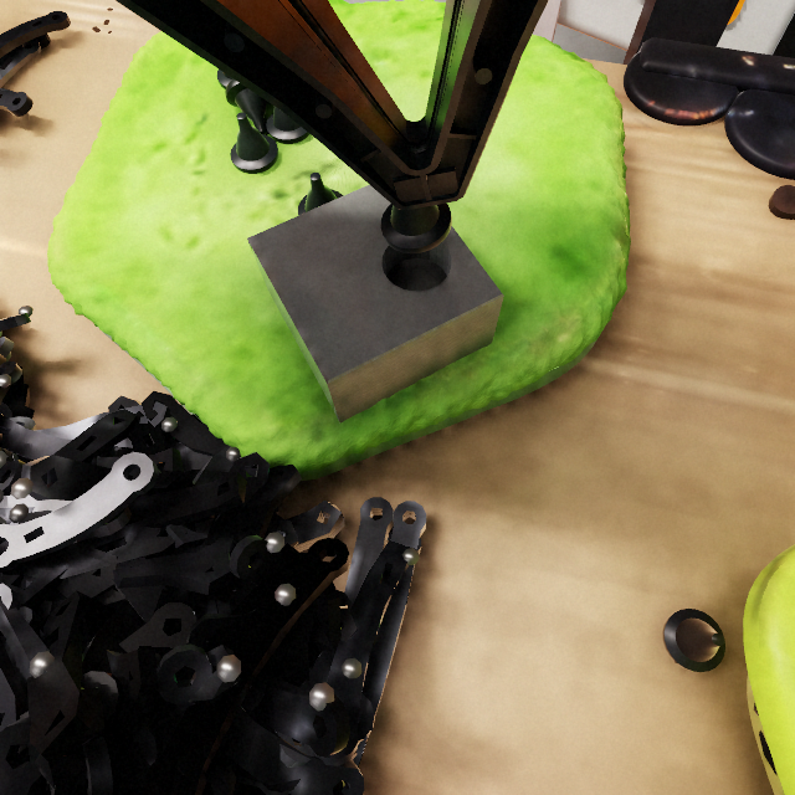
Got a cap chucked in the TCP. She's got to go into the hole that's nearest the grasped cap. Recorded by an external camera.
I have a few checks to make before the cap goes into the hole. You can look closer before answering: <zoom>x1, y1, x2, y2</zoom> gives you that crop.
<zoom>350, 160, 520, 330</zoom>
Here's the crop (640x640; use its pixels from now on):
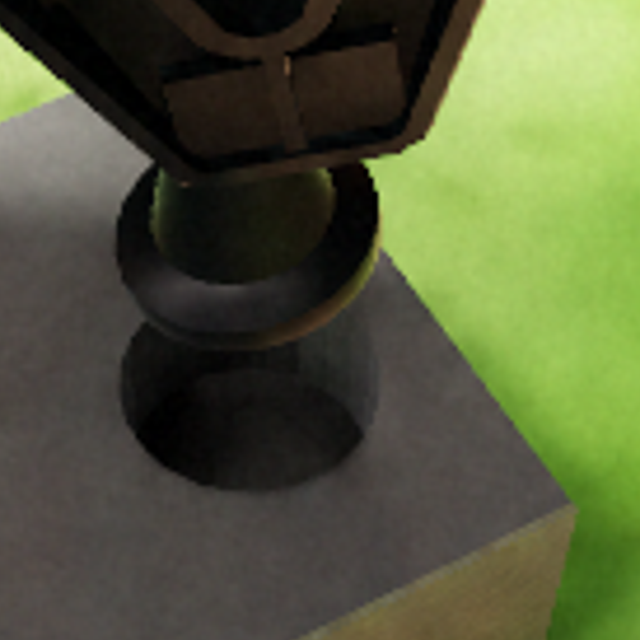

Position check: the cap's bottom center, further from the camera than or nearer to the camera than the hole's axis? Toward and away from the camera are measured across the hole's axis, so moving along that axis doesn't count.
nearer

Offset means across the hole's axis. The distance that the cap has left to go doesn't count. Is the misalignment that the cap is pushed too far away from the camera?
No

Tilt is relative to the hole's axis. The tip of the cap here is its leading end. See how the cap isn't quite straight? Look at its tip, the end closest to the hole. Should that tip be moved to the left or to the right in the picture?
Left

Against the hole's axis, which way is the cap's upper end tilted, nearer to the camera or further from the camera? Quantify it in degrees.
further, 0.6°

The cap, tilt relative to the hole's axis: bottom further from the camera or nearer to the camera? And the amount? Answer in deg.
nearer, 0.6°

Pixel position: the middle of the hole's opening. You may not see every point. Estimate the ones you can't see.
(249, 381)

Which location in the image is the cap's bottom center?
(252, 254)

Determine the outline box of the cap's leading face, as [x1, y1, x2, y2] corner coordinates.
[124, 150, 383, 362]

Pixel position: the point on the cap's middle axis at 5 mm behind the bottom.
(238, 196)

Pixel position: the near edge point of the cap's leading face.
(251, 361)

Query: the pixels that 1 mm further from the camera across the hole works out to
12.5

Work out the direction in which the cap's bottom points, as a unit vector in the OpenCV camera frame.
[0.19, 0.40, 0.90]

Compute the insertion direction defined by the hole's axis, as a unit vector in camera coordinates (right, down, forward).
[0.03, 0.40, 0.92]

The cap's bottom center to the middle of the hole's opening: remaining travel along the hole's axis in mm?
14.5 mm

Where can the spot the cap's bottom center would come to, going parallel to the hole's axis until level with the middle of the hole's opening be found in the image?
(251, 400)
